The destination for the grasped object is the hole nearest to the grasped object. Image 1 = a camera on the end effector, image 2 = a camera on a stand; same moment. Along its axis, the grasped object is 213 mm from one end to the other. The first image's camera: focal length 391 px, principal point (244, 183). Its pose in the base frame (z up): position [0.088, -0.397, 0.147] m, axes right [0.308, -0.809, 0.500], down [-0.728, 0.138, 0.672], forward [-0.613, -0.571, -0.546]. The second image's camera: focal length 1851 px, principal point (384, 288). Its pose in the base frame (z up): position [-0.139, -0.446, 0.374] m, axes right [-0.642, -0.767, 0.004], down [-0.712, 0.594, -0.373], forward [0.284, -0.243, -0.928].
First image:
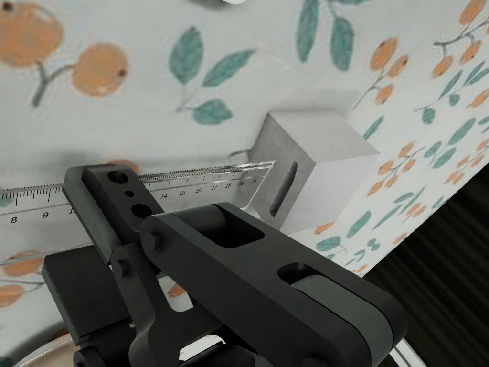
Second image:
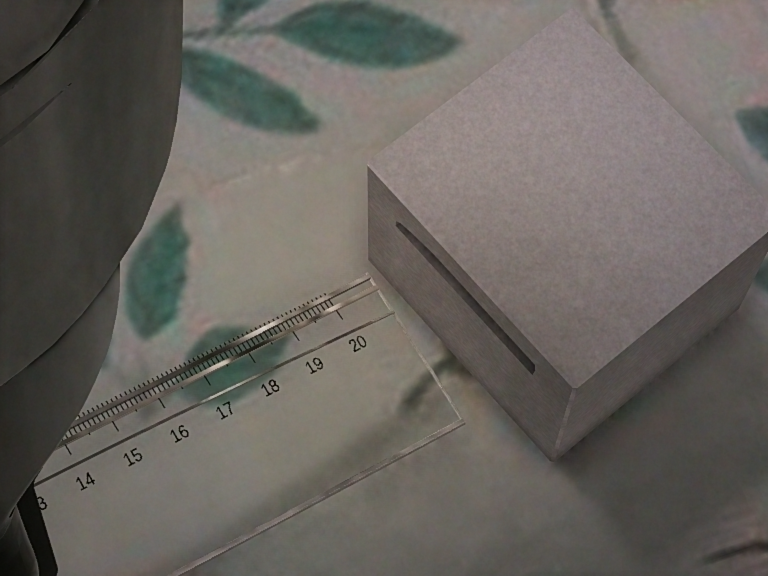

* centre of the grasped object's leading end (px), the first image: (260, 185)
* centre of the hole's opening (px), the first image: (283, 190)
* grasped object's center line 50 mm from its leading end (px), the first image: (193, 197)
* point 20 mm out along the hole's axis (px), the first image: (256, 195)
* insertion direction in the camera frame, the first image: [0.81, -0.14, 0.57]
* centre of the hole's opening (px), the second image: (464, 294)
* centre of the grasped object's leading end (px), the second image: (417, 345)
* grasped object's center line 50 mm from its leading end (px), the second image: (195, 460)
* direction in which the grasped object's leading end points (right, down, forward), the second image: [0.85, -0.43, 0.32]
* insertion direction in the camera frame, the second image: [0.77, -0.59, 0.24]
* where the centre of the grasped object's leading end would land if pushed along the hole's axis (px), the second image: (464, 309)
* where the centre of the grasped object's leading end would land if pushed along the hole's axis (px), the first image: (276, 182)
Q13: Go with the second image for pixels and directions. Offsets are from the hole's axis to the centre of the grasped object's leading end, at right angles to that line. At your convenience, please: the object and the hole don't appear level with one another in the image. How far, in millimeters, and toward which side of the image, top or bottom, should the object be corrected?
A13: Toward the top, 2 mm
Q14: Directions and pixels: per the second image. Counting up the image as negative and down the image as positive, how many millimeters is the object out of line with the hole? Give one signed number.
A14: +2 mm
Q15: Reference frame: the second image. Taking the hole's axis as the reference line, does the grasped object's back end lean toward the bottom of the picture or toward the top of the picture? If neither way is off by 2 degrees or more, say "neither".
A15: up
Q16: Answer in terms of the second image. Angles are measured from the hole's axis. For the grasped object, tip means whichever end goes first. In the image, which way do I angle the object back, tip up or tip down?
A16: Tip up
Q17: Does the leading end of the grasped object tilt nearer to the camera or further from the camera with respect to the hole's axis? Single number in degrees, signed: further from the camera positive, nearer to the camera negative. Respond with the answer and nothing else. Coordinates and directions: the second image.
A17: +5
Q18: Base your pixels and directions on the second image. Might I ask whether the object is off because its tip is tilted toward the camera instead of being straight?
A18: No
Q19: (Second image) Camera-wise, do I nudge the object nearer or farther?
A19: nearer
